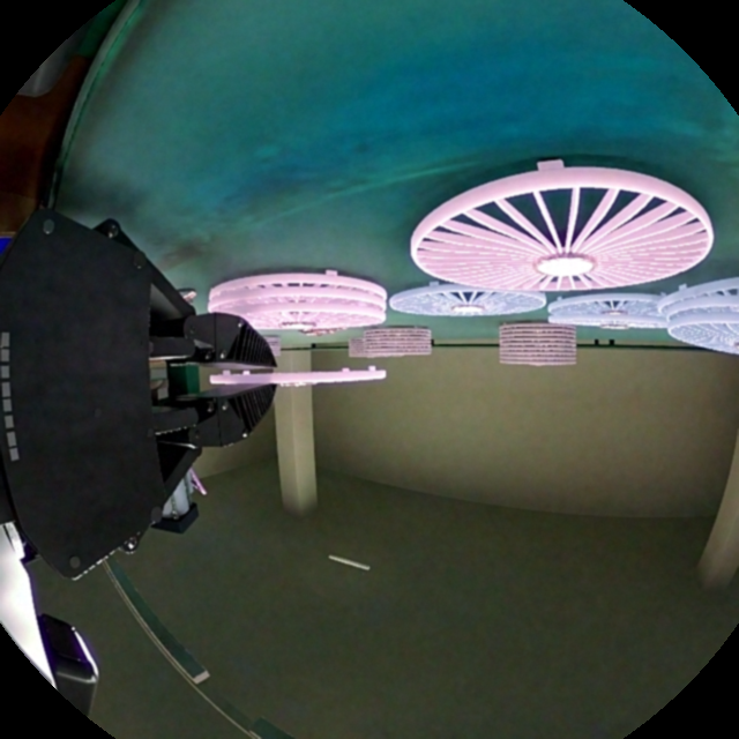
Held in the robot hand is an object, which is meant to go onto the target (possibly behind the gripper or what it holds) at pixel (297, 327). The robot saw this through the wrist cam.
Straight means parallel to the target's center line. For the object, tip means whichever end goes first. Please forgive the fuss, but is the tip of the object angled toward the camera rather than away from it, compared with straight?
No
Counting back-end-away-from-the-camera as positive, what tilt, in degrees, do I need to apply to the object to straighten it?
3 degrees
